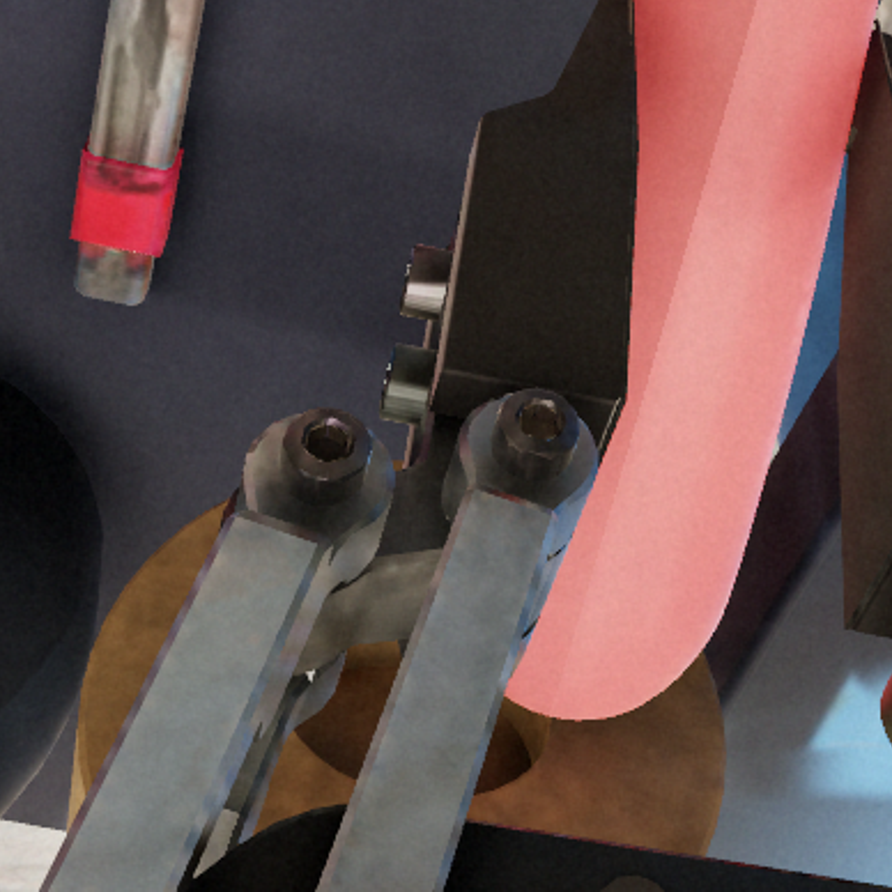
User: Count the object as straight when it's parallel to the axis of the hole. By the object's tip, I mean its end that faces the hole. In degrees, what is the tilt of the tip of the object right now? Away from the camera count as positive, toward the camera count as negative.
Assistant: -8°
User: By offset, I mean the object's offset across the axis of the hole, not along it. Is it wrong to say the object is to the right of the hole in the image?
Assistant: No
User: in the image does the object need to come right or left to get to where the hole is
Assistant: left
